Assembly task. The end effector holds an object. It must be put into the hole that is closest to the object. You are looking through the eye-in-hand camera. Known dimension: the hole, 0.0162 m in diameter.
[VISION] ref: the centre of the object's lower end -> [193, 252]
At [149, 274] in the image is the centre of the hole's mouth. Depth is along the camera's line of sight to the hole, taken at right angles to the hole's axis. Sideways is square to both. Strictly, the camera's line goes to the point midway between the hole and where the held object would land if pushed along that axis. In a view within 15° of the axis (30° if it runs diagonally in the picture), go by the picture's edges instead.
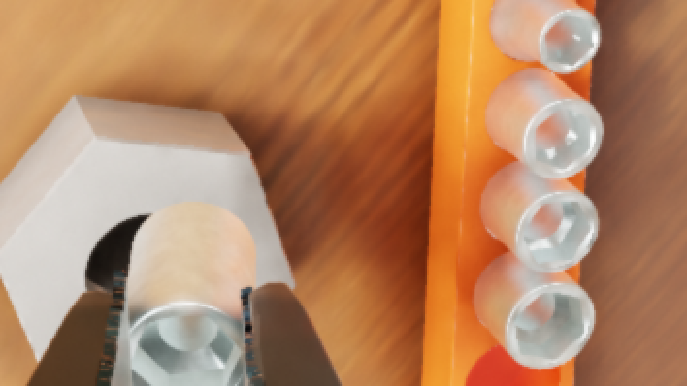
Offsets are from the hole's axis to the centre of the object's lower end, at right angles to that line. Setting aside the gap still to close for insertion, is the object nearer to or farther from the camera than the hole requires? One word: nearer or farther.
nearer
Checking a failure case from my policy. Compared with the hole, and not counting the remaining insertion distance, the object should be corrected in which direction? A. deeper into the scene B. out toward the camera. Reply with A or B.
A
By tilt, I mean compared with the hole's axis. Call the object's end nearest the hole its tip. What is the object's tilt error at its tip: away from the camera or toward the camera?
The tip is off by 2° toward the camera.
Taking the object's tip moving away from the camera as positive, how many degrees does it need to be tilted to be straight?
2°
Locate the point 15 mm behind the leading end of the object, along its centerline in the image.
[190, 329]
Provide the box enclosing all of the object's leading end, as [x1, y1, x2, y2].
[131, 199, 255, 304]
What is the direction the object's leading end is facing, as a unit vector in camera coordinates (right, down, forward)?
[0.04, -0.53, 0.84]
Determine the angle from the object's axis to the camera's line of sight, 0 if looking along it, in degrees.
32
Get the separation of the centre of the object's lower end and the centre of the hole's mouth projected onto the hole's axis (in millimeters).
19.1
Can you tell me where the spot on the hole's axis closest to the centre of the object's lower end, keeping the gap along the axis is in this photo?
[183, 342]
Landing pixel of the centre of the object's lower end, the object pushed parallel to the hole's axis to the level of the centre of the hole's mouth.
[158, 190]
